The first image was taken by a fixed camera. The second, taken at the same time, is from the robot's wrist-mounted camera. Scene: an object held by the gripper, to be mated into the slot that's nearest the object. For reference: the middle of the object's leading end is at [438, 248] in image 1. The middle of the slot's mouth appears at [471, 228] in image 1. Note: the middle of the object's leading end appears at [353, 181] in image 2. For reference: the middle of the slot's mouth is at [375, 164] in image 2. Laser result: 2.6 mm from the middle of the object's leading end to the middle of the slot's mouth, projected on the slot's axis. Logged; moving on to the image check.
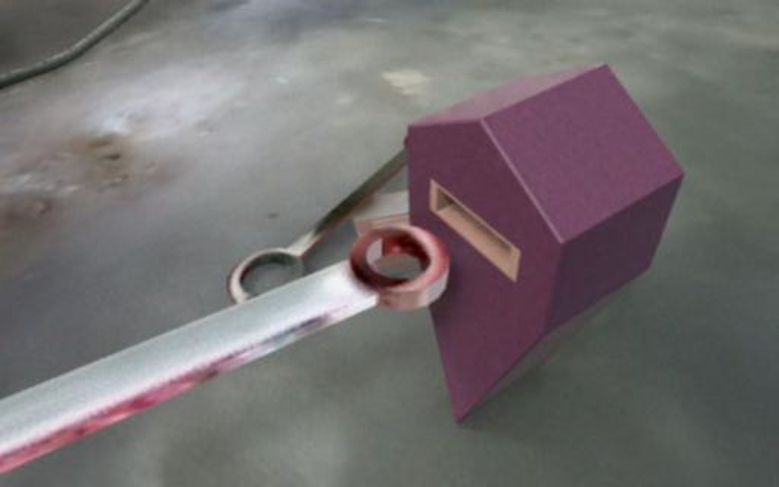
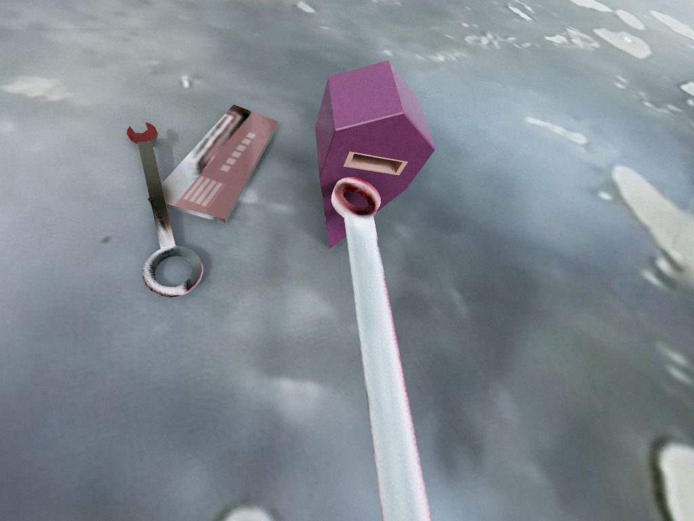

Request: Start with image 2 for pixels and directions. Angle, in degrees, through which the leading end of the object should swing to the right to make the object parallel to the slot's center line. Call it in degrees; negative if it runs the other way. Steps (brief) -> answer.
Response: Leading end at [353, 181]
50 mm back along its center line: [367, 267]
If it were straight, that would be at [366, 271]
The difference has a component of 1.7 px to the right
At about 2.35 px/mm, that's 1.7 / 2.35 = 0.7 mm
Its tail end leans asin(0.7 / 50) = 1° that way, so its leading end points to the left
Answer: 1
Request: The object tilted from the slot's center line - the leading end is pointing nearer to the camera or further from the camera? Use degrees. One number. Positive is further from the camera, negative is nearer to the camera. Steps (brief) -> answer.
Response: If it were straight, the object would be seen about 49° from end-on
It's seen about 45° from end-on
Its tail end leans 49 - 45 = 4° nearer to the camera, so its leading end points further from the camera
Answer: 4
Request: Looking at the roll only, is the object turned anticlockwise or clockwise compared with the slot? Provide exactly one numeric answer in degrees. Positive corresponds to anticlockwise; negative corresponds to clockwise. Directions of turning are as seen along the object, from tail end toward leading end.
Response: 1
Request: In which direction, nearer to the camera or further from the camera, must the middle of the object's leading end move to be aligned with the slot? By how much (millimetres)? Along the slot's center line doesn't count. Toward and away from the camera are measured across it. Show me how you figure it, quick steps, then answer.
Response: Image 2: leading end at [353, 181], slot at [375, 164]
Image 1: leading end at [438, 248], slot at [471, 228]
Let g be the gap along the axis, d the offset away from image 2's camera, and s the offset to the right in image 2
s ≈ -12.6 mm
In image 2 it looks 5.6 mm out along the axis: 0.73 g + 0.68 d + 0.04 s = 5.6
In image 1 it looks 0.7 mm across the axis (down is positive): 0.92 d + 0.39 s = 0.7
Solving: g = 2.7 mm, d = 6.1 mm
Answer: Nearer, 6.1 mm
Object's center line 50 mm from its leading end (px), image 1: [248, 330]
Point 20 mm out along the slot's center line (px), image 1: [399, 266]
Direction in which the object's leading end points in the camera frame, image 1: [0.84, -0.34, 0.43]
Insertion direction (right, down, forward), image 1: [0.82, -0.41, 0.39]
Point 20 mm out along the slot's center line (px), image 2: [382, 196]
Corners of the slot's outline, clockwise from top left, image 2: [354, 153], [402, 162], [395, 173], [348, 166]
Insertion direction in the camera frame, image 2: [-0.11, -0.89, 0.44]
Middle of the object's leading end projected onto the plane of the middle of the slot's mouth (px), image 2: [352, 177]
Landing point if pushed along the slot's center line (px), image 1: [447, 244]
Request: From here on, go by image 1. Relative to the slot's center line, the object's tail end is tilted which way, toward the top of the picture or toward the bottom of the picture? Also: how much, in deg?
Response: Up, 4 degrees
